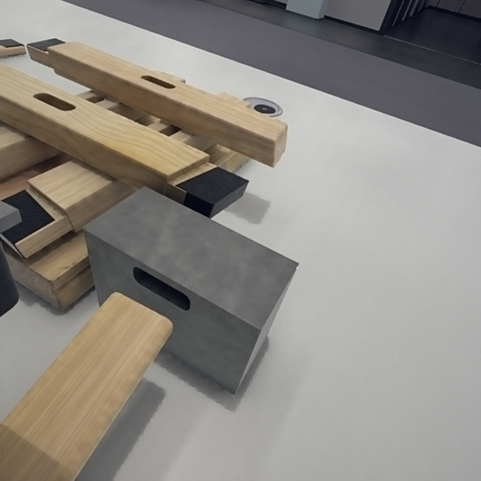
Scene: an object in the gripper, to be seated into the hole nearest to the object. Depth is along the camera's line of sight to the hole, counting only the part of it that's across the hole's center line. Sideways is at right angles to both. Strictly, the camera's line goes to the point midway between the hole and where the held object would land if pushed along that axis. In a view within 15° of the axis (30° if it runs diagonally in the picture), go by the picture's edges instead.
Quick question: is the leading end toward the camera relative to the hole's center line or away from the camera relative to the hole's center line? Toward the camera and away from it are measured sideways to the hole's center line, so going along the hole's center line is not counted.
Away

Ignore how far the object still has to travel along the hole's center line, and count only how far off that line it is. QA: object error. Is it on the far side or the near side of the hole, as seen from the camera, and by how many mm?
Far side, 1 mm

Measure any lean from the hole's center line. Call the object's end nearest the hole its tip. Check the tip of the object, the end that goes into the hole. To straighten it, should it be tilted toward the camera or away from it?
Away from it

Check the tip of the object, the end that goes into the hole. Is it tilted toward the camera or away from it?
Toward the camera

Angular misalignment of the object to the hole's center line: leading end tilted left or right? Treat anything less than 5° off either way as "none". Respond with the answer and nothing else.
Left

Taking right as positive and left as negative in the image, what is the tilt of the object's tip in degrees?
-7°

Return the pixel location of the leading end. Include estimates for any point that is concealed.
(144, 309)

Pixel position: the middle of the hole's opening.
(160, 288)

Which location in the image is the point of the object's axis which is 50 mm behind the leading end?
(46, 438)

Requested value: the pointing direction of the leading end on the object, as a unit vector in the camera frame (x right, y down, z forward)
[0.43, -0.67, 0.60]

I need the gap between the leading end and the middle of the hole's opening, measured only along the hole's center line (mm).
11 mm

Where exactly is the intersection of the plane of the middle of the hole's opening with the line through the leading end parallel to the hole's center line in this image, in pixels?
(161, 291)

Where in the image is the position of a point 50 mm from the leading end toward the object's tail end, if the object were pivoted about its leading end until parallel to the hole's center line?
(31, 427)

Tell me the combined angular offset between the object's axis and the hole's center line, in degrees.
9°
